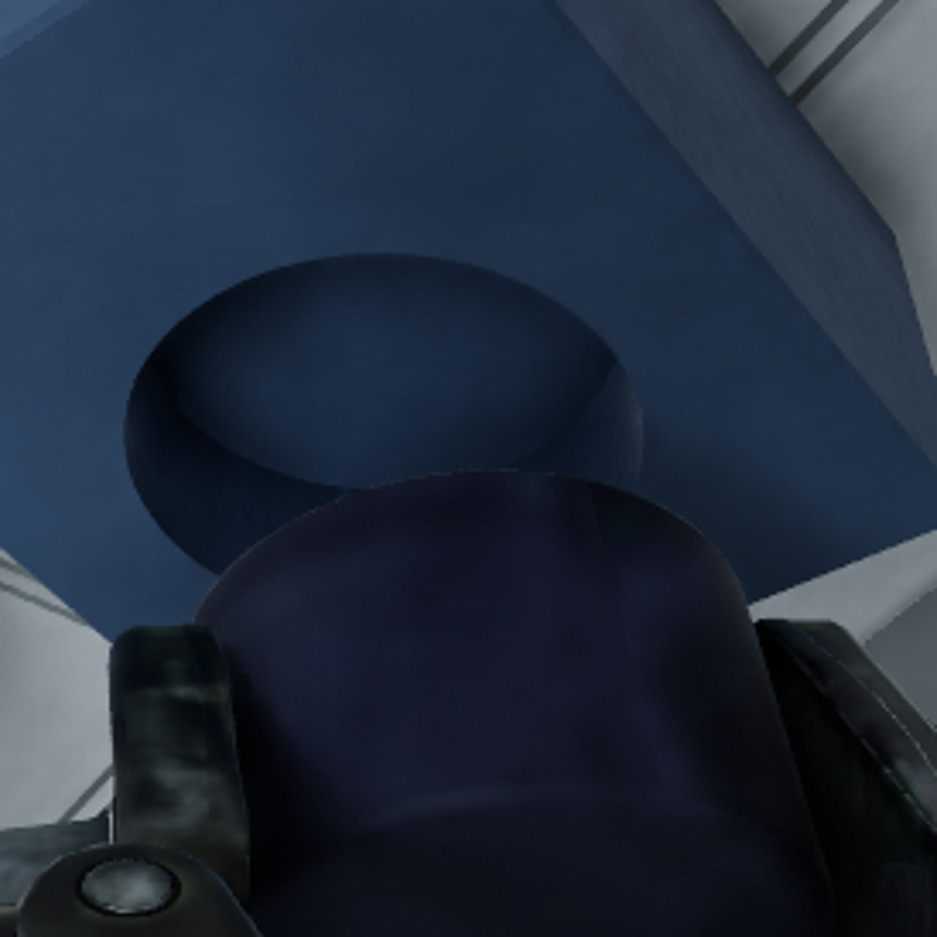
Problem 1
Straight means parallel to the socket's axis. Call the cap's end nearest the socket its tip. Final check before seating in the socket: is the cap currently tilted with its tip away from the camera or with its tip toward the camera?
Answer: It is tilted with its tip 3° toward the camera.
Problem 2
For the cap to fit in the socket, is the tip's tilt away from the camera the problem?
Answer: No
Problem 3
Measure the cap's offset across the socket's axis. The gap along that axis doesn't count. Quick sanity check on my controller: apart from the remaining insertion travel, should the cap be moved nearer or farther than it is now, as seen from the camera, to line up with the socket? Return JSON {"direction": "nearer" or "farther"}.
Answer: {"direction": "farther"}
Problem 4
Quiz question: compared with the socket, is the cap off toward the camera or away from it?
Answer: Toward it
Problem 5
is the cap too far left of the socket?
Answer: no
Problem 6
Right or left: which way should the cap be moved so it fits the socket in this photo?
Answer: left
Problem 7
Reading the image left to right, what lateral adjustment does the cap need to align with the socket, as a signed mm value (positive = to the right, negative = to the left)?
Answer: -6.0 mm
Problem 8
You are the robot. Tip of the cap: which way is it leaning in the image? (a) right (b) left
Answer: b
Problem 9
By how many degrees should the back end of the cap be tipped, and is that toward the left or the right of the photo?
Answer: 6°, toward the left.
